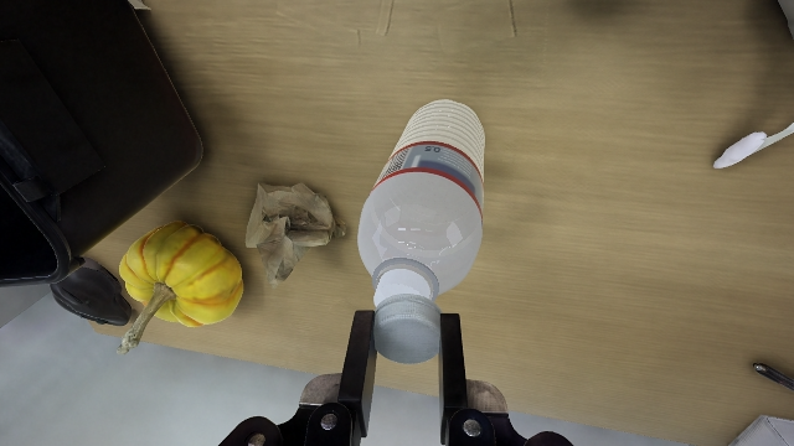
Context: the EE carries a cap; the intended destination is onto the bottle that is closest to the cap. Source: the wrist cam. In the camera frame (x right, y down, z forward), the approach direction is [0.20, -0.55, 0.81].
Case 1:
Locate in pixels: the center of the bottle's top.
(400, 304)
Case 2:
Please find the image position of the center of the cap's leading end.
(408, 319)
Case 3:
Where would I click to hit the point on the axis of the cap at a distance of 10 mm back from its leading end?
(407, 339)
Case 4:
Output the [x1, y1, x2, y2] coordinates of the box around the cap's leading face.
[373, 293, 443, 342]
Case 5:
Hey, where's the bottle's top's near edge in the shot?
(404, 284)
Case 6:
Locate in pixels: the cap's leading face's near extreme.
(414, 293)
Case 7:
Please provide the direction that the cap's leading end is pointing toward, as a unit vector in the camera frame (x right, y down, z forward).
[0.07, -0.54, 0.84]
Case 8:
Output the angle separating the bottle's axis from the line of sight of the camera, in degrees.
47
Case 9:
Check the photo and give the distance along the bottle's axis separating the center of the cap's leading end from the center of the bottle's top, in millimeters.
4.8
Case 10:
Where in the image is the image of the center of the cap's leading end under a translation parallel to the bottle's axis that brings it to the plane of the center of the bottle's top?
(410, 310)
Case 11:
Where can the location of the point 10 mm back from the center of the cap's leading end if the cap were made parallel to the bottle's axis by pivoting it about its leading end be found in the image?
(403, 339)
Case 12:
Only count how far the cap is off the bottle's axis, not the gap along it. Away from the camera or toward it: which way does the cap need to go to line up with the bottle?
toward
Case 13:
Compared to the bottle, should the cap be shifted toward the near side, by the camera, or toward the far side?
Toward the near side, 1.9 mm.
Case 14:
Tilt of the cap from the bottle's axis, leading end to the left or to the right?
left
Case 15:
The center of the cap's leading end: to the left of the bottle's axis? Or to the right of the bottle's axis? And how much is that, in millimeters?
4.7 mm right
